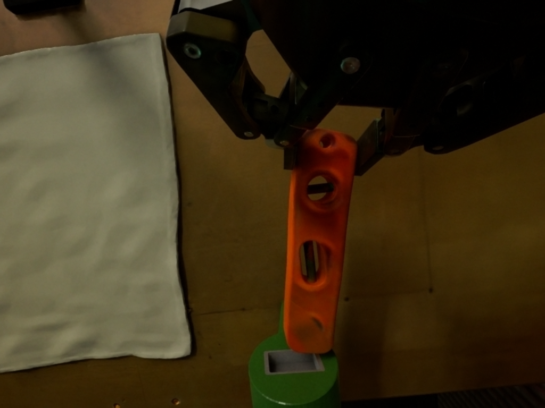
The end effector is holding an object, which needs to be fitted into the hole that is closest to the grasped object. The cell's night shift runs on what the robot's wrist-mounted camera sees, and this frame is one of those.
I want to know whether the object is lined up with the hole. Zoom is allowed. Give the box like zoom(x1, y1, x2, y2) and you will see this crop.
zoom(160, 138, 430, 408)
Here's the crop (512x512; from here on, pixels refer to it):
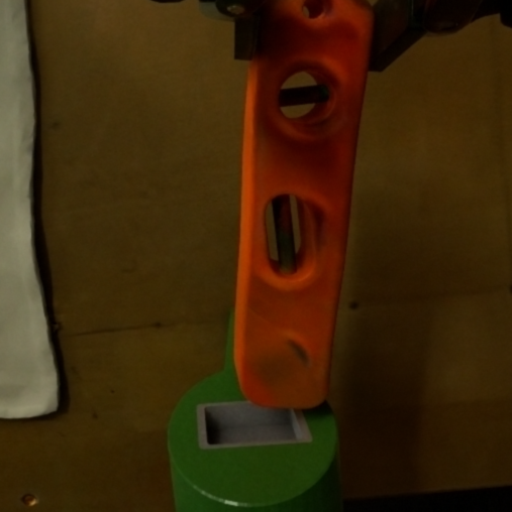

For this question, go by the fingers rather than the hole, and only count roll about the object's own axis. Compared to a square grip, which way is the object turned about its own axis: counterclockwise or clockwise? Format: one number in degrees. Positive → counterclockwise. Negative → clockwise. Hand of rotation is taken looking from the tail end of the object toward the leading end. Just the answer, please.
1

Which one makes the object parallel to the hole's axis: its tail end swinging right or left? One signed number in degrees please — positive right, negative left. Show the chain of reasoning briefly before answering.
Leading end at (278, 394)
50 mm back along its center line: (286, 287)
If it were straight, that would be at (268, 285)
The difference has a component of 17.5 px right
At about 2.41 px/mm, that's 17.5 / 2.41 = 7.3 mm
Its tail end leans asin(7.3 / 50) = 8° that way, so its leading end points left
=> -8

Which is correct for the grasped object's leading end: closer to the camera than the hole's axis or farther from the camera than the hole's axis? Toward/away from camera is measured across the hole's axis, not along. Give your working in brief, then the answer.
Leading end at (278, 394), hole at (251, 421)
Gap along the axis ≈ 10.8 mm
Pushed straight in, it lands at (279, 416)
Its miss has a component of 3.7 px farther from the camera
Scale that way ≈ 1.85 px/mm
Offset = 3.7 / 1.85 = 2.0 mm
=> farther

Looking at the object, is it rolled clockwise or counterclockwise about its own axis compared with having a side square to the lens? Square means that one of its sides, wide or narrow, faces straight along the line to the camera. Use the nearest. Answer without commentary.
counterclockwise

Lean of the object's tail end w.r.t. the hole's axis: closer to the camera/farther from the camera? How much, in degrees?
2° closer

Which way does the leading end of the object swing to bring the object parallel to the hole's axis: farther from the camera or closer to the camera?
closer
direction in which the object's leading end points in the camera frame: [-0.05, 0.99, 0.17]
